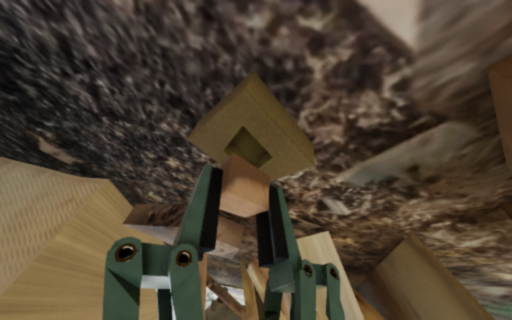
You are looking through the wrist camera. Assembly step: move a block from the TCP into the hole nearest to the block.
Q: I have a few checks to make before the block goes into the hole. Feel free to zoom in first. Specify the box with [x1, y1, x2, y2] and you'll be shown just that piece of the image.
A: [160, 60, 350, 250]
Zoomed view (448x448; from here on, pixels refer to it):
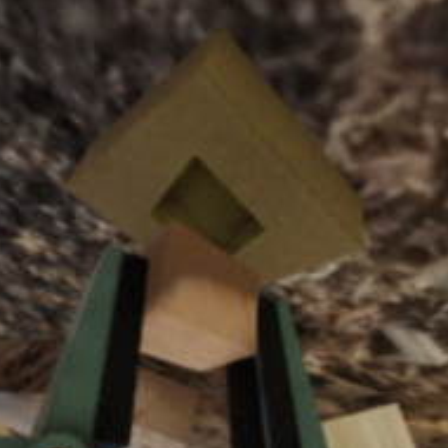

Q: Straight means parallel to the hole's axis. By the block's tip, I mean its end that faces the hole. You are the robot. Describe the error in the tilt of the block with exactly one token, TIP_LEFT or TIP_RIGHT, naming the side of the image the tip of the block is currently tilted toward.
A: TIP_LEFT

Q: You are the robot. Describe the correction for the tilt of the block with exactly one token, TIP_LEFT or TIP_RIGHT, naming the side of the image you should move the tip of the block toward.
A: TIP_RIGHT

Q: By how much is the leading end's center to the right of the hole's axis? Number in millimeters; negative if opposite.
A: +0.3

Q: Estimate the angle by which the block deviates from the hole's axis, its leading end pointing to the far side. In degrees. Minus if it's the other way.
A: -8.3

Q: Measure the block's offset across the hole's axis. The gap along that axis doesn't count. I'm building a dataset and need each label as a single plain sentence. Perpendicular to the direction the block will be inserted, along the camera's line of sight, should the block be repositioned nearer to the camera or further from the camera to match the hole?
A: It should be repositioned further from the camera.
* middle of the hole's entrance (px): (207, 219)
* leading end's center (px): (194, 268)
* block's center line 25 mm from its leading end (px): (183, 343)
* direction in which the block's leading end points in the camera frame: [0.09, -0.84, 0.53]
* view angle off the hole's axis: 47.6°
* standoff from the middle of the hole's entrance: 29.2 mm
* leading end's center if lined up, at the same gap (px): (189, 280)
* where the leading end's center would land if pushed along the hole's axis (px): (211, 207)
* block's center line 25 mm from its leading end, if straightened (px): (174, 337)
